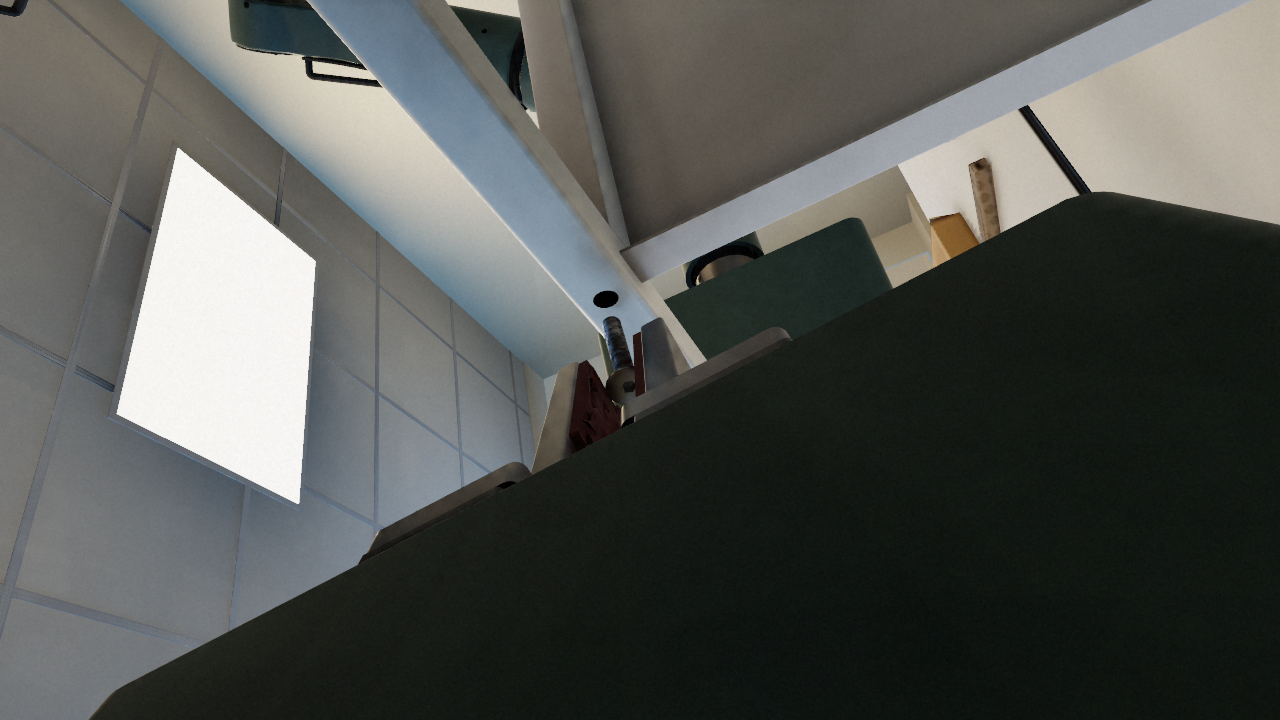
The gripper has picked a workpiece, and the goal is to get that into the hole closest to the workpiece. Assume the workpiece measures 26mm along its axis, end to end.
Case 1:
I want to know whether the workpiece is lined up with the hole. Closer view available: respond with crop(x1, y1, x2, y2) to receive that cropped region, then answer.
crop(510, 220, 740, 450)
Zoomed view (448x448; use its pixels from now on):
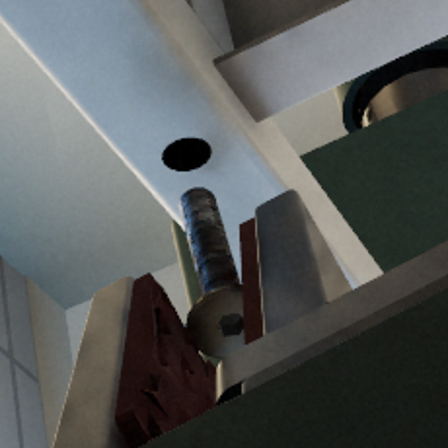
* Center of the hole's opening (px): (186, 154)
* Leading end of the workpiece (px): (196, 200)
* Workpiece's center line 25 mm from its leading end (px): (230, 320)
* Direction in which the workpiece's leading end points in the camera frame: [-0.18, -0.59, 0.79]
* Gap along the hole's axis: 4.5 mm
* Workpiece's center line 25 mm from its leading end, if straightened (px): (229, 361)
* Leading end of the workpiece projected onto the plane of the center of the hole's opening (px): (191, 173)
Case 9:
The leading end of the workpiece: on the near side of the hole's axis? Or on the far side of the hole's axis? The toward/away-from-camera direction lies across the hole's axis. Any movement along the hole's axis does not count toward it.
Far side
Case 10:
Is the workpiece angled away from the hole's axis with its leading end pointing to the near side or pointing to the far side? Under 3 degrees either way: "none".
Far side
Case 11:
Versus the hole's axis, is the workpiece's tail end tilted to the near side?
Yes
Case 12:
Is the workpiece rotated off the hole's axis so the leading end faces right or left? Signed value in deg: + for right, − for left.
-2
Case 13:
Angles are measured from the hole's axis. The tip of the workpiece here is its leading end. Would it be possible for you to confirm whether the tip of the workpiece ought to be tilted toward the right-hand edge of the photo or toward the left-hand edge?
It ought to be tilted toward the right-hand edge.
